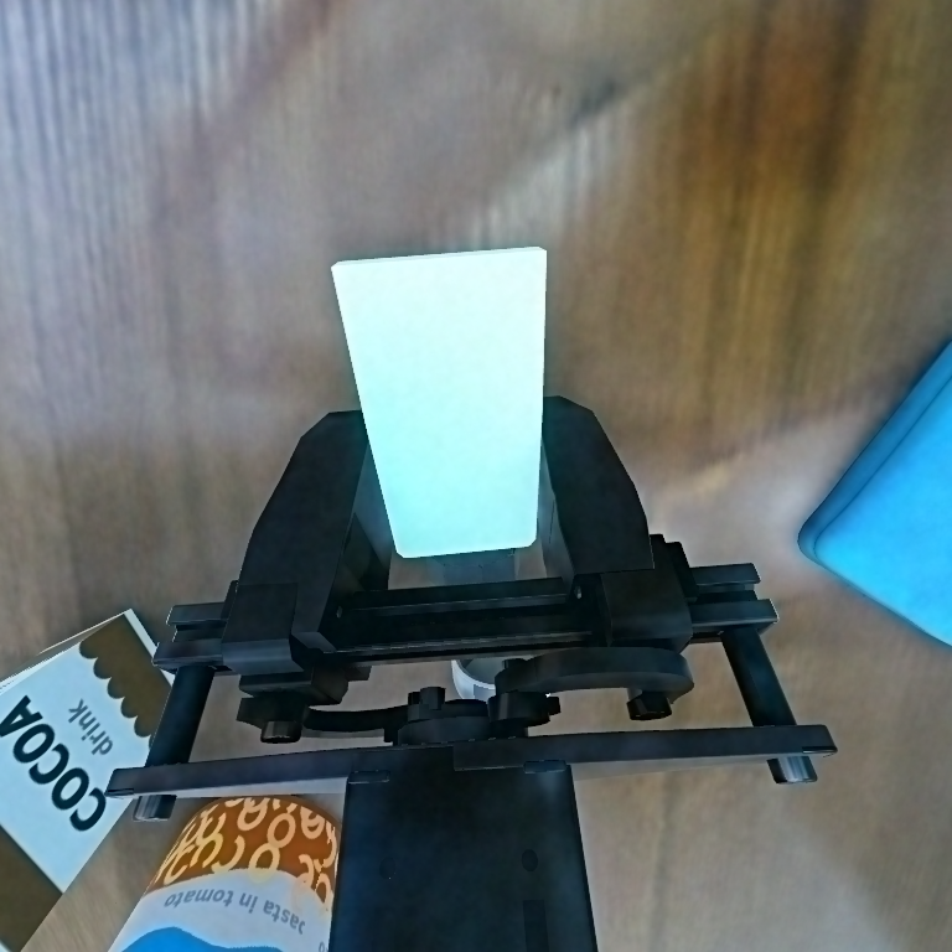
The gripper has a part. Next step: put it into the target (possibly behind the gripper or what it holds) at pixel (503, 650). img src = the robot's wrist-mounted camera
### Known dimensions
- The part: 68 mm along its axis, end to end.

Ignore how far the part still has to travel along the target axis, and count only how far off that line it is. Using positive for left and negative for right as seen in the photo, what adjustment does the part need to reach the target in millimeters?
-5.7 mm
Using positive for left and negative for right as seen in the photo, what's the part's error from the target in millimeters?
+5.7 mm
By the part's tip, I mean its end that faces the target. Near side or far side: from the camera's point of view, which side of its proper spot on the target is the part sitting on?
Near side
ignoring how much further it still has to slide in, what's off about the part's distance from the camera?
it's too close
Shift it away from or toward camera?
Away
